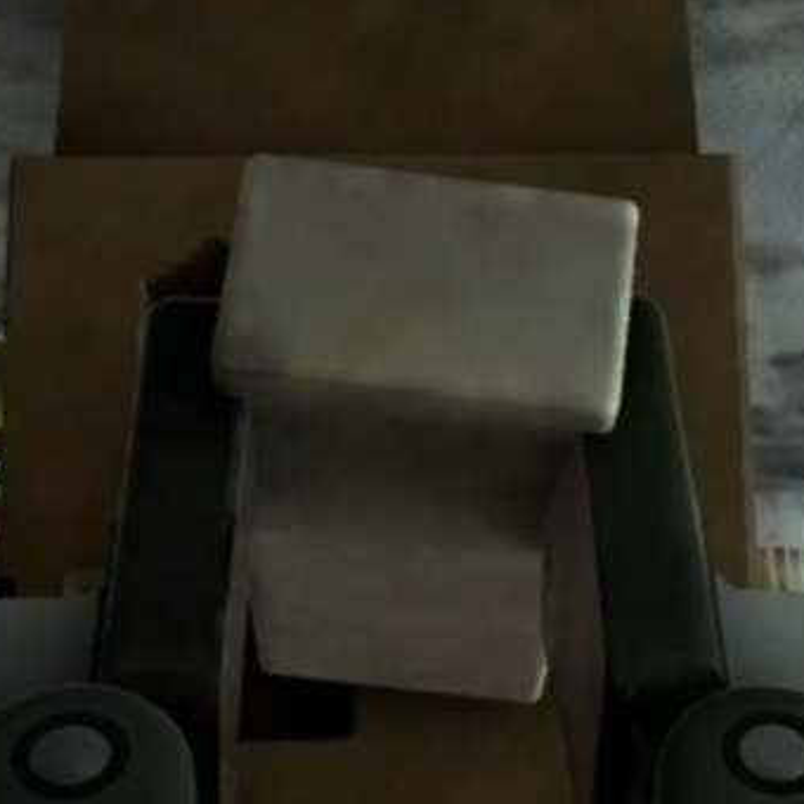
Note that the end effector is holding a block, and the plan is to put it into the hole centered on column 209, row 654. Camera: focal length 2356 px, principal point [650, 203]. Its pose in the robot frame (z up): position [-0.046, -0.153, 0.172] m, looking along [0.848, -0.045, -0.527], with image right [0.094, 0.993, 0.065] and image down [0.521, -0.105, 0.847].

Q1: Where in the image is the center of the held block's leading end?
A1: [410, 611]
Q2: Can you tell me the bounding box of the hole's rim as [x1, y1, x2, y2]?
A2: [59, 563, 354, 747]
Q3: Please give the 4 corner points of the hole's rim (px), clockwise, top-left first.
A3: [64, 570], [354, 563], [354, 738], [59, 747]
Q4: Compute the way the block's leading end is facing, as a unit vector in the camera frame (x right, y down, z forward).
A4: [-0.11, 0.43, 0.90]
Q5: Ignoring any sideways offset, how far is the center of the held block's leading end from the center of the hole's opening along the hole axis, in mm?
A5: Unclear when looking along the axis: probably 0 to 6 mm. A side view would settle it.
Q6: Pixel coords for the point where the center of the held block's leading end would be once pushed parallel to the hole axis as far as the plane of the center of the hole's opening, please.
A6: [409, 613]
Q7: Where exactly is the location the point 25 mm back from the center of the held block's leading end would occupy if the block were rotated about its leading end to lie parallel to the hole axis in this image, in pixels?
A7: [412, 586]
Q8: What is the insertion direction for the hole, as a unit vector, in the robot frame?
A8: [0.94, -0.17, -0.31]
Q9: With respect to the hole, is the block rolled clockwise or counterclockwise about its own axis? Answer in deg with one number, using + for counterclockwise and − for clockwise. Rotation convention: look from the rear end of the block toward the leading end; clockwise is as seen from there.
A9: -8
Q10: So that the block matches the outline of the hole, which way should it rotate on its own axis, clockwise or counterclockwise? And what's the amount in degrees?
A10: 8 degrees counterclockwise
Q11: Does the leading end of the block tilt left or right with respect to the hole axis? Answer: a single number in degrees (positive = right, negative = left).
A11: 0
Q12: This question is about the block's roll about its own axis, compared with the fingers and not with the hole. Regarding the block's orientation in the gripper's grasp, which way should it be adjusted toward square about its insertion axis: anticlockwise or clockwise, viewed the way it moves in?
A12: Anticlockwise
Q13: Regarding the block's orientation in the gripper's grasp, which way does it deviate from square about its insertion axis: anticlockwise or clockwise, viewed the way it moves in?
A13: Clockwise
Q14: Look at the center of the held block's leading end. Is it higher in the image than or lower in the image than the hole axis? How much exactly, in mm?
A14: 3.8 mm higher
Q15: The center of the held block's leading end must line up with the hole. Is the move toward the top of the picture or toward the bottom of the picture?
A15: down
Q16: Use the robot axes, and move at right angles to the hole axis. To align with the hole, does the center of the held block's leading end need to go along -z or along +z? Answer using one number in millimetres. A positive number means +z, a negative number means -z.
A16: +3.0
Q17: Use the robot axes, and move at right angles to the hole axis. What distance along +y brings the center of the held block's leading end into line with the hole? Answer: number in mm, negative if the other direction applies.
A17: -17.9
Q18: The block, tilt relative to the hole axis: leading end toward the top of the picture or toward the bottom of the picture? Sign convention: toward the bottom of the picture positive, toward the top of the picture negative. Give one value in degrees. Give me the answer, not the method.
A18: +11
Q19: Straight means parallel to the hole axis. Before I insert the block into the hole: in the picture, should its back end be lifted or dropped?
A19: Dropped
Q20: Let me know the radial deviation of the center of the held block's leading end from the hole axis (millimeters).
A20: 18.3
